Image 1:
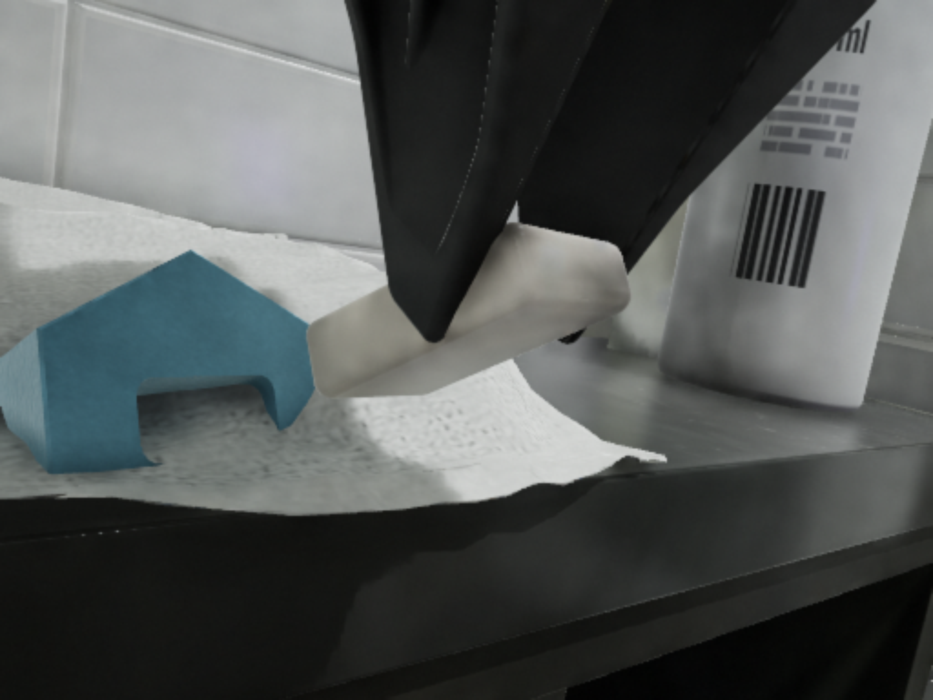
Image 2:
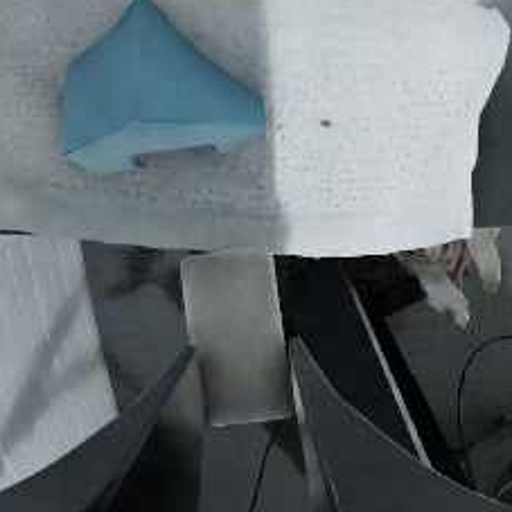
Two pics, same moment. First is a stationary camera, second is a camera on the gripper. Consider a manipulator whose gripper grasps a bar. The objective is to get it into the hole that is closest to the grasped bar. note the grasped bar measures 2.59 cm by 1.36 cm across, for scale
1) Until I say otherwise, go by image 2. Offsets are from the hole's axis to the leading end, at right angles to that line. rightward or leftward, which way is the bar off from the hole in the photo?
rightward
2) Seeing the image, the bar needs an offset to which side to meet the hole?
The left
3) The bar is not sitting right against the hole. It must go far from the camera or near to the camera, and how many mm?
Far from the camera, by 5 mm.
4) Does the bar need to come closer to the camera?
No.
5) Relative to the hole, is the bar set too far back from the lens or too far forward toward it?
Too far forward toward the lens, 5 mm.
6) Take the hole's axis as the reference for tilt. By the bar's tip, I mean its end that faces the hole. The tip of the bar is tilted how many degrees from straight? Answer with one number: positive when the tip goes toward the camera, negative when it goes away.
-3°
